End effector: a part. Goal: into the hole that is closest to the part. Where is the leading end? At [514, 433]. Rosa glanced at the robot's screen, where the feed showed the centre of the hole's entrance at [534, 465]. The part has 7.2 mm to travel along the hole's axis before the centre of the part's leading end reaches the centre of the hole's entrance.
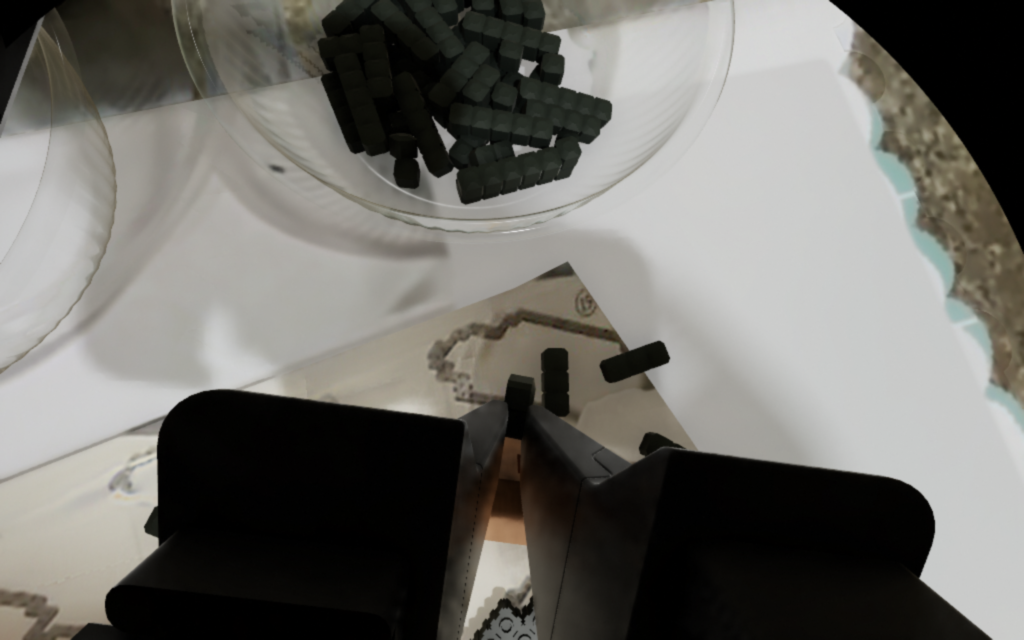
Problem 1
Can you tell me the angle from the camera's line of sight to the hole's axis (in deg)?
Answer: 62 deg

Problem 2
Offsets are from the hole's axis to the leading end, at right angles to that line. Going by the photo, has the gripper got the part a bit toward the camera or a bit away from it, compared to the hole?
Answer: A bit away from the camera, 2 mm.

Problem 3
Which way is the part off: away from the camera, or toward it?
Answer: away

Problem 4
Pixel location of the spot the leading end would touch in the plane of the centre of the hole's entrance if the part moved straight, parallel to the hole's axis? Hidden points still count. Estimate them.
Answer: [510, 457]

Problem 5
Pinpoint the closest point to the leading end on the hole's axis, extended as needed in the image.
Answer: [538, 441]

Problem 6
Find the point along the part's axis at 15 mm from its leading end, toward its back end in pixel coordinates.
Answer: [522, 382]

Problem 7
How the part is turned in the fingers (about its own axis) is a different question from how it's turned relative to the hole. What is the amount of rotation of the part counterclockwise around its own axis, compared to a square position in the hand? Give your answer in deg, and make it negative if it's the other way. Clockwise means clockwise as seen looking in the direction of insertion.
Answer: -8

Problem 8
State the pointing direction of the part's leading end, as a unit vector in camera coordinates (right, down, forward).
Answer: [-0.15, 0.97, 0.18]

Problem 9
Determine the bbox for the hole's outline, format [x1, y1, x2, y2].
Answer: [517, 454, 551, 477]
